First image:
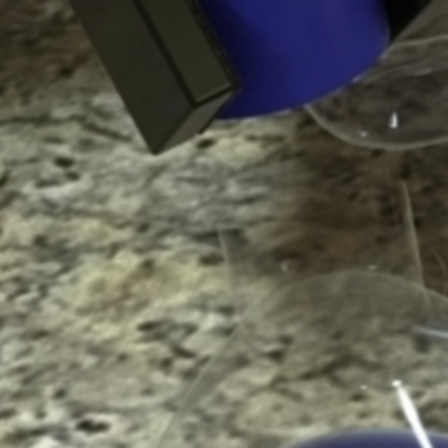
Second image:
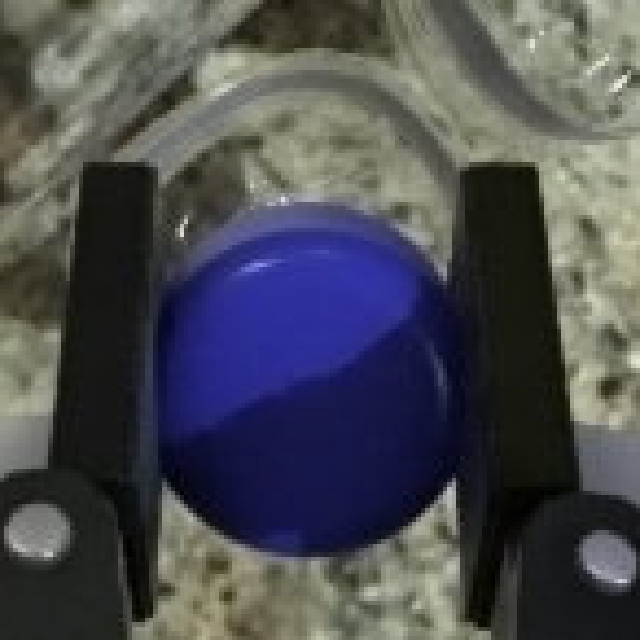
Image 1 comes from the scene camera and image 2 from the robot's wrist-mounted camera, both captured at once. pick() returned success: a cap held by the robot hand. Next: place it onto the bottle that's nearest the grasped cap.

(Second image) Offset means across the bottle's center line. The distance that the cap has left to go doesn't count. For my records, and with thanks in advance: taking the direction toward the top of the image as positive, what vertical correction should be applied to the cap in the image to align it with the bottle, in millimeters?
+4.1 mm

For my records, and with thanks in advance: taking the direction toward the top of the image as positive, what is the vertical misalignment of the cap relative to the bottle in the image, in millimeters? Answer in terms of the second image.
-4.1 mm

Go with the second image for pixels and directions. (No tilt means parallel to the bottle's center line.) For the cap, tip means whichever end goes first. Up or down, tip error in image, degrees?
Up 8°

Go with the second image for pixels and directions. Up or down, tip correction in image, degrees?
Down 8°

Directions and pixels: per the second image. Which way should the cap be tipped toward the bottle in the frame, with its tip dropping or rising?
dropping
